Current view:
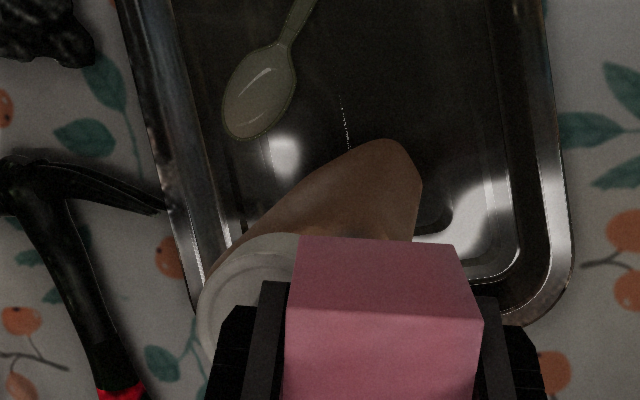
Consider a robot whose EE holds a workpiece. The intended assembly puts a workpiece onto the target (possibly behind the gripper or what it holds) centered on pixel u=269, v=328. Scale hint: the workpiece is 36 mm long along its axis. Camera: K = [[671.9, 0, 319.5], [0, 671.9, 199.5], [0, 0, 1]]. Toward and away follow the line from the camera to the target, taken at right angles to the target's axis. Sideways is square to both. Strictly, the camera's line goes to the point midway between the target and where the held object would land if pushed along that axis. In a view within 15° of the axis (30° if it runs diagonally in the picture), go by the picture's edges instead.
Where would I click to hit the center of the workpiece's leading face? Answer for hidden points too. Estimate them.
(371, 303)

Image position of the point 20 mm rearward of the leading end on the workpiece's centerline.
(375, 348)

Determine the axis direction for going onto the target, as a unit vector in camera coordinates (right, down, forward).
[0.19, -0.23, 0.96]

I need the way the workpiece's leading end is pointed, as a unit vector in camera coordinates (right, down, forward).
[0.04, -0.32, 0.95]

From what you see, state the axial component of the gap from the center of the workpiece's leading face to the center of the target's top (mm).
6.5 mm

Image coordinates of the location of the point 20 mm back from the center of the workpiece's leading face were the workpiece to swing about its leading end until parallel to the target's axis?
(360, 339)

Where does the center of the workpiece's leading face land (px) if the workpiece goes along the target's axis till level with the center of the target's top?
(374, 293)

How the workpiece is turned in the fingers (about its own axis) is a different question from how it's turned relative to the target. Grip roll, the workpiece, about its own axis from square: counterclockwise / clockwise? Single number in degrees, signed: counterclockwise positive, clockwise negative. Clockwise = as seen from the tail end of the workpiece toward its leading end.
0.6

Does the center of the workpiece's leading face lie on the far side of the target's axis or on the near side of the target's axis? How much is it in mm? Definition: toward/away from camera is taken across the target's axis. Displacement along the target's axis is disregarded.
near side, 21.2 mm

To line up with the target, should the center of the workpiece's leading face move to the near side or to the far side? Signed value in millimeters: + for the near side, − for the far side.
-21.2

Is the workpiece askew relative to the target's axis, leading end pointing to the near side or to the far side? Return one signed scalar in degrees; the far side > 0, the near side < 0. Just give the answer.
-1.3

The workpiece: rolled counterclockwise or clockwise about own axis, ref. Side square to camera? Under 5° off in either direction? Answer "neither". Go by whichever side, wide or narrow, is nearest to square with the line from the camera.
clockwise
